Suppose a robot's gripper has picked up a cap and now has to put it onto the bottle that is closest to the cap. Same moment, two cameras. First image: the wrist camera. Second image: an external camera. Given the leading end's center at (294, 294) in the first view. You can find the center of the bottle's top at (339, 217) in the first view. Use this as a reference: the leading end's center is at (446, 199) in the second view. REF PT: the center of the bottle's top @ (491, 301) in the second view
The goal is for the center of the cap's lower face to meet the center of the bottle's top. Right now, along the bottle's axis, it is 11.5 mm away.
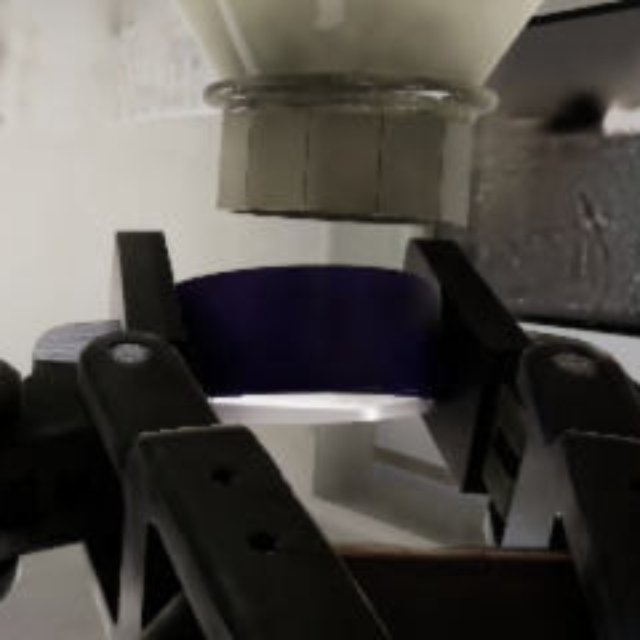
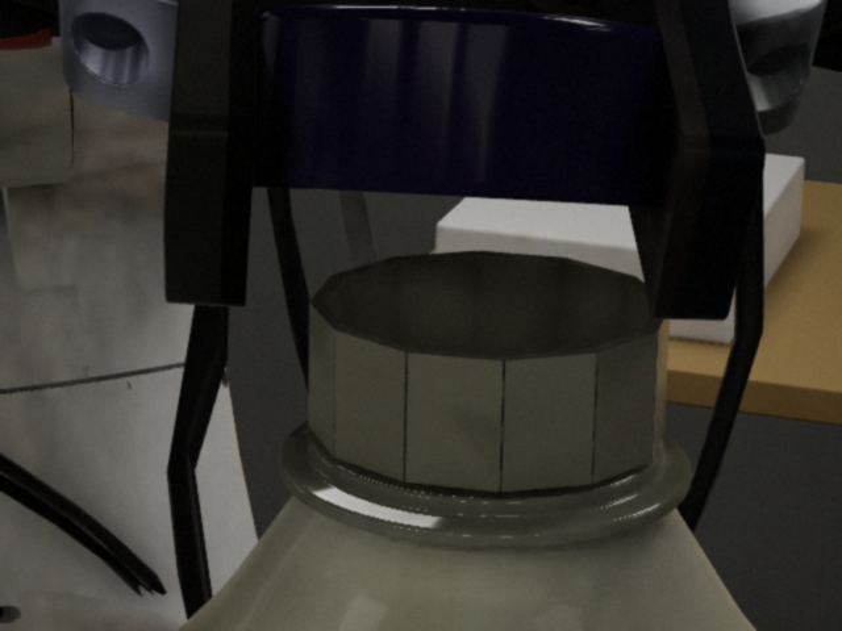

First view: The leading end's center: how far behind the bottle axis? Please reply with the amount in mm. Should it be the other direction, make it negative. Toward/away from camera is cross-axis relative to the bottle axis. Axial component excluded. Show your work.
The first view: leading end at (294, 294), bottle at (339, 217)
The second view: leading end at (446, 199), bottle at (491, 301)
Let g be the gap along the axis, d the offset away from the first view's camera, and s the offset to the right in the first view
s ≈ -5.7 mm
In the first view it looks 11.6 mm out along the axis: 1.0 g + 0.04 d = 11.6
In the second view it looks -4.5 mm across the axis (right is positive): 0.33 d + 0.94 s = -4.5
Solving: g = 11.5 mm, d = 2.6 mm
Answer: 2.6
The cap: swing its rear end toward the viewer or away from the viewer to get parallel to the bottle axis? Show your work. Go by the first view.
If it were straight, the cap would be seen about 92° from end-on
It's seen about 78° from end-on
Its rear end leans 92 - 78 = 14° toward the viewer, so its leading end points away from the viewer
Answer: Away
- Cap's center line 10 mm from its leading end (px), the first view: (296, 362)
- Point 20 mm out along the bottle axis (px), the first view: (330, 357)
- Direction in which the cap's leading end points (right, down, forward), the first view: [0.02, -0.96, 0.29]
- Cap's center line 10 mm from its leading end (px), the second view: (450, 94)
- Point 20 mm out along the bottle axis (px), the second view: (496, 102)
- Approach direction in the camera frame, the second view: [-0.02, 0.95, 0.31]
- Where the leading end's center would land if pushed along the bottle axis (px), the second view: (443, 314)
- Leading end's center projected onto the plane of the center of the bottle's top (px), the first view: (299, 216)
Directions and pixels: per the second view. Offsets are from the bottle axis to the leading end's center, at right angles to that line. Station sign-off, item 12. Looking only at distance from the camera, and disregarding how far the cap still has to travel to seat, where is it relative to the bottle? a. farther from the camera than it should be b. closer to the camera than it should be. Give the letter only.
b
